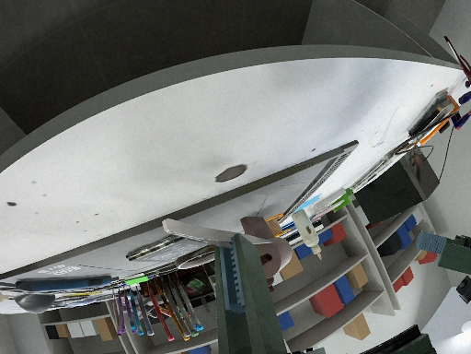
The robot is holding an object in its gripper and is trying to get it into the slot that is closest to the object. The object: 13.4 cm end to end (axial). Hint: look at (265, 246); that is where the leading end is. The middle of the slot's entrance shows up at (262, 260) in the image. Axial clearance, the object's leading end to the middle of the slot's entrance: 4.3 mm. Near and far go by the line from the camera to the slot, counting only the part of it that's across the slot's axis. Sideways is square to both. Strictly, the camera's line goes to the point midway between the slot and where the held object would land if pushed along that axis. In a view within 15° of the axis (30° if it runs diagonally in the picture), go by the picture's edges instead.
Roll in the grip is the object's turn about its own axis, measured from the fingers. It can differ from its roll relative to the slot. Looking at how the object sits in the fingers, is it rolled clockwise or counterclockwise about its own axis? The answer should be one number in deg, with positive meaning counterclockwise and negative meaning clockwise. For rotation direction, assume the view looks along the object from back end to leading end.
5

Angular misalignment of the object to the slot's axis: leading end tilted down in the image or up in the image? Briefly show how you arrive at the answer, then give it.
Leading end at (265, 246)
50 mm back along its center line: (244, 243)
If it were straight, that would be at (244, 254)
The difference has a component of 10.6 px up in the image
At about 1.27 px/mm, that's 10.6 / 1.27 = 8.3 mm
Its back end leans asin(8.3 / 50) = 10° that way, so its leading end points down in the image
Answer: down

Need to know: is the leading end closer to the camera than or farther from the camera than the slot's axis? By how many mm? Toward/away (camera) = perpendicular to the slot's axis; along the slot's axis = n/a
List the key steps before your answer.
Leading end at (265, 246), slot at (262, 260)
Gap along the axis ≈ 4.3 mm
Pushed straight in, it lands at (266, 246)
Its miss has a component of 10.3 px closer to the camera
Scale that way ≈ 0.92 px/mm
Offset = 10.3 / 0.92 = 11.2 mm
Answer: closer, 11.2 mm

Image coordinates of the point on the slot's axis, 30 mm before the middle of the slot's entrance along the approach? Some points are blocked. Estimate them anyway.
(251, 266)

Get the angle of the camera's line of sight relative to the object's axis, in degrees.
19°

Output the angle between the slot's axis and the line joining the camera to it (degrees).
23°

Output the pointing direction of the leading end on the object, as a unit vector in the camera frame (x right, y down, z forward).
[0.45, 0.36, 0.81]
